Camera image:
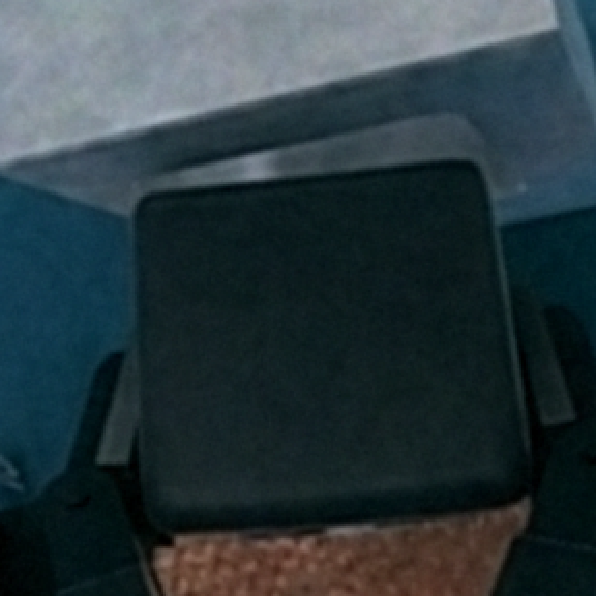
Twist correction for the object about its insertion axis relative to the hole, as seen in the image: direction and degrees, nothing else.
counterclockwise 16°
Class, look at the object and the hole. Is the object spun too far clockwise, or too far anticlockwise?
clockwise
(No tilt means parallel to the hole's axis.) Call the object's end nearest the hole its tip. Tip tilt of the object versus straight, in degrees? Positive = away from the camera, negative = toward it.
+7°
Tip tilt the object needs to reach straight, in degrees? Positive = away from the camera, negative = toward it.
-7°
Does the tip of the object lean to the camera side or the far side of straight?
It leans to the far side, by 7°.
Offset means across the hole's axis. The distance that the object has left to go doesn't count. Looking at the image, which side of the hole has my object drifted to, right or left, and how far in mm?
Left, 5.4 mm
